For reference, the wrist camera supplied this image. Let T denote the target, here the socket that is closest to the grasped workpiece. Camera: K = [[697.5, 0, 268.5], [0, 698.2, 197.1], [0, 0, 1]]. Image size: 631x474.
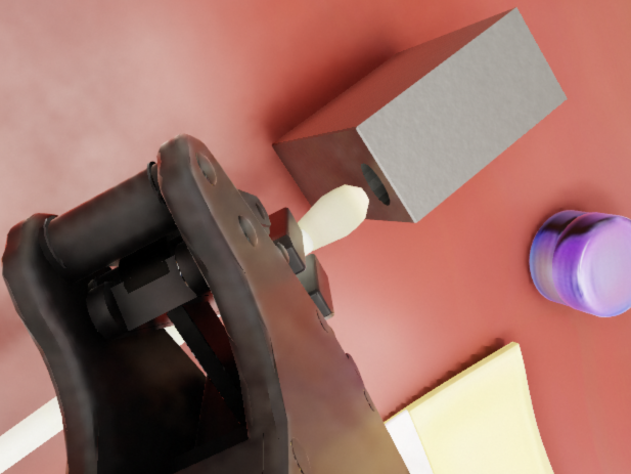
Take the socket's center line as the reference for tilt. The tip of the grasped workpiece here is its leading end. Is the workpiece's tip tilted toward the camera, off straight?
Yes.
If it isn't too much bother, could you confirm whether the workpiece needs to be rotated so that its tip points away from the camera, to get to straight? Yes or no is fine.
Yes
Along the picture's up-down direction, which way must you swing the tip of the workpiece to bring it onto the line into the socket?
Upward
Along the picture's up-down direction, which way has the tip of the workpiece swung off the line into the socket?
Downward
